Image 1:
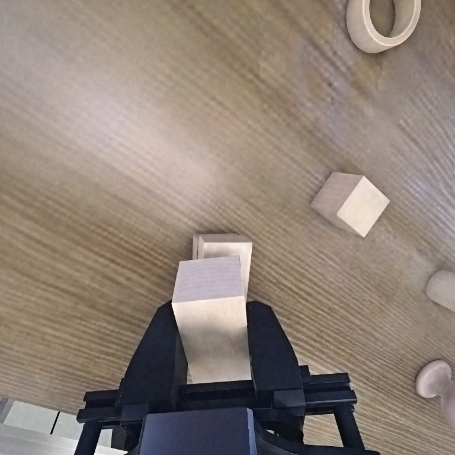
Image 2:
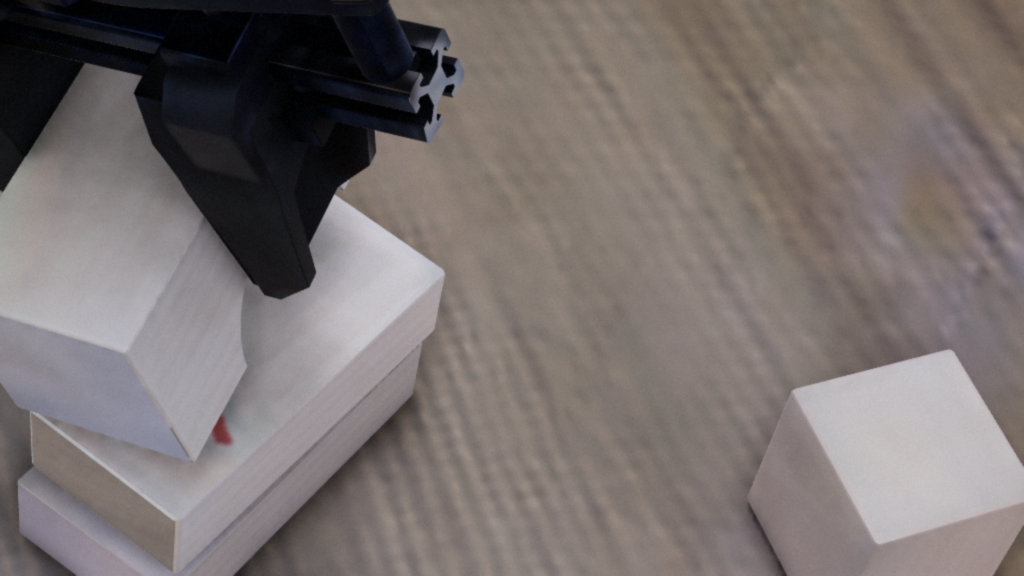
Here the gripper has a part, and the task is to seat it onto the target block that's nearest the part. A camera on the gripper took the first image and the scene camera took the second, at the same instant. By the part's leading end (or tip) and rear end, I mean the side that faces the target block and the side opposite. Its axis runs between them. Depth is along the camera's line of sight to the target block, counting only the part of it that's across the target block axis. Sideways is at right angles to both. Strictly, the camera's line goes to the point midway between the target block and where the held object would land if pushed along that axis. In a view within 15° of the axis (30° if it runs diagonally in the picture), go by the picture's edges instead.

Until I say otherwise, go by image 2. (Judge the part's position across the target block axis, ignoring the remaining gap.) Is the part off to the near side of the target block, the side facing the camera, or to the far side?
far
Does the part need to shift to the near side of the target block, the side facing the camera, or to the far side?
near
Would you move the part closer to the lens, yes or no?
Yes
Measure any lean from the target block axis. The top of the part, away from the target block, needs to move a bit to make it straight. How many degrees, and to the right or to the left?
19° to the right
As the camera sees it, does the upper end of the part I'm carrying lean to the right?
No
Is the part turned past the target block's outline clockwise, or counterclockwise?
counterclockwise
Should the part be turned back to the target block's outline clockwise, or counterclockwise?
clockwise
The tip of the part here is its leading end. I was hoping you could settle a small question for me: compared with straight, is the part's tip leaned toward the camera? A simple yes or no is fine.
No
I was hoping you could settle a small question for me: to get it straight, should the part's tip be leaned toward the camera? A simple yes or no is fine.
Yes
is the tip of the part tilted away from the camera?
yes
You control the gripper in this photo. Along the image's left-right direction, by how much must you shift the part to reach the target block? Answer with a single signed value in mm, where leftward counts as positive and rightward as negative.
-6.4 mm
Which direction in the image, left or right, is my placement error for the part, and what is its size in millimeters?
Left, 6.4 mm
